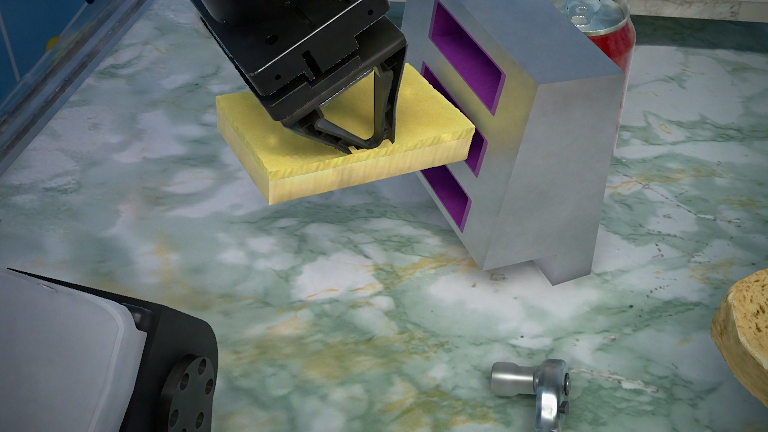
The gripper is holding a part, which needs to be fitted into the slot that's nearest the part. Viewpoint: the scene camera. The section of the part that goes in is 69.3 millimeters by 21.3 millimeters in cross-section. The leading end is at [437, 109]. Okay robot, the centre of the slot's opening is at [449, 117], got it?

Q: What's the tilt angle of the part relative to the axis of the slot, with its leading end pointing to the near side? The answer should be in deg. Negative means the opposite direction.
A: -5
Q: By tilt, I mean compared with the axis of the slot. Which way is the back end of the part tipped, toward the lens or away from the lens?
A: Toward the lens
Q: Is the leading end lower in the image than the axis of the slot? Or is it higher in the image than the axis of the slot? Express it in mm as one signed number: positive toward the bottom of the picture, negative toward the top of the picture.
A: -5
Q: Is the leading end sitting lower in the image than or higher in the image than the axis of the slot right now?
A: Higher
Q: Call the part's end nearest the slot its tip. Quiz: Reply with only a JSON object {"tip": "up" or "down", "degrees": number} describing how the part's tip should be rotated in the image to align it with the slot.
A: {"tip": "down", "degrees": 3}
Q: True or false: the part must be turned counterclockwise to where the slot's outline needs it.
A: False
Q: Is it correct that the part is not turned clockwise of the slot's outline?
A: Yes
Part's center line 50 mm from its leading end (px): [356, 124]
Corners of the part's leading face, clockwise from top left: [408, 61], [476, 126], [468, 159], [403, 93]
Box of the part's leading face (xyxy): [403, 61, 476, 159]
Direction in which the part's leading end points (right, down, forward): [0.87, -0.22, 0.45]
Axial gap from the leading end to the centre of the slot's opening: 6 mm
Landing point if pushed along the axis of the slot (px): [446, 107]
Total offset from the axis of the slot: 6 mm
